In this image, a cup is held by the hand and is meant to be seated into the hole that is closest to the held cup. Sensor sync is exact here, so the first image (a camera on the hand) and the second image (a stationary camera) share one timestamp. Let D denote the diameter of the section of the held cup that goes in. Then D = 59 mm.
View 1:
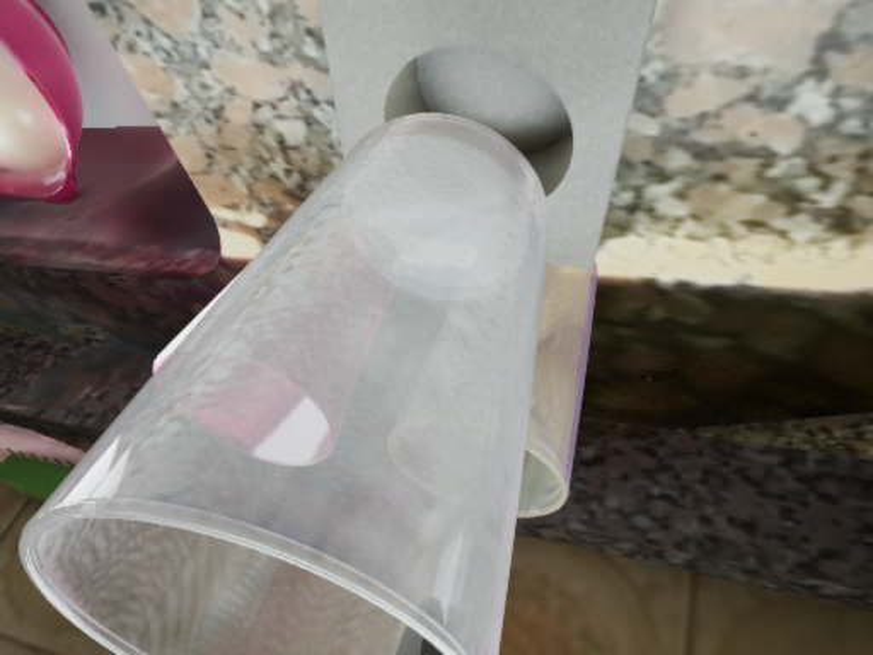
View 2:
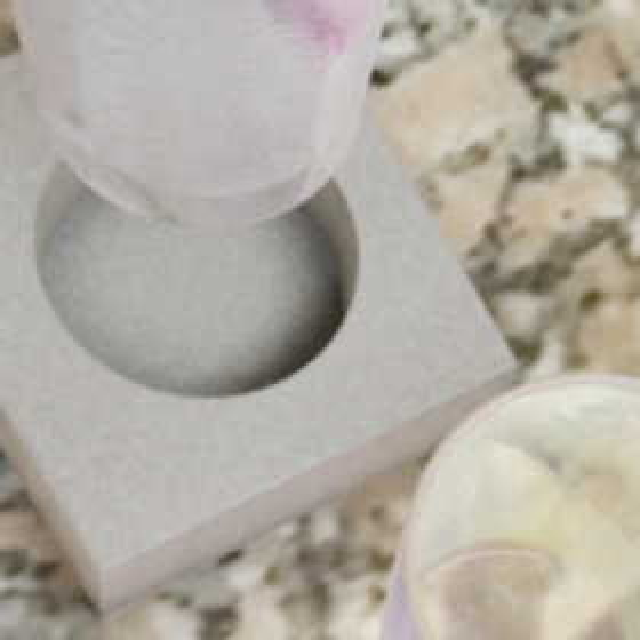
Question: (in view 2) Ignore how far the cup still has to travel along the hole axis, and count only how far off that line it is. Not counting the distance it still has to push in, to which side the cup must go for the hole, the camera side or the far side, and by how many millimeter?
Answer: To the camera side, 11 mm.
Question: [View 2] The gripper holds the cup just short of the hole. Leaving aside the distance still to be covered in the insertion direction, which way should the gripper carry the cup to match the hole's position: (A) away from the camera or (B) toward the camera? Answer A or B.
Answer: B
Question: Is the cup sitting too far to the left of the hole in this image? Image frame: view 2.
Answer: Yes
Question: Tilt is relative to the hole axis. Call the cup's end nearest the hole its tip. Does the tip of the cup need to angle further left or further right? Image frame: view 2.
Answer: Further left
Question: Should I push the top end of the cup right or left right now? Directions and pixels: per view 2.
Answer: Right
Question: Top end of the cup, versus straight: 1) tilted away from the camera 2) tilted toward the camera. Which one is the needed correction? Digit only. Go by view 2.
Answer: 2
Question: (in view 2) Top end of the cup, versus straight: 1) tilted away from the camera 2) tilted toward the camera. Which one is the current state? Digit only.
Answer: 1
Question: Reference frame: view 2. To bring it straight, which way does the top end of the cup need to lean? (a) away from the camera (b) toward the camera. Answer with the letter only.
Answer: b
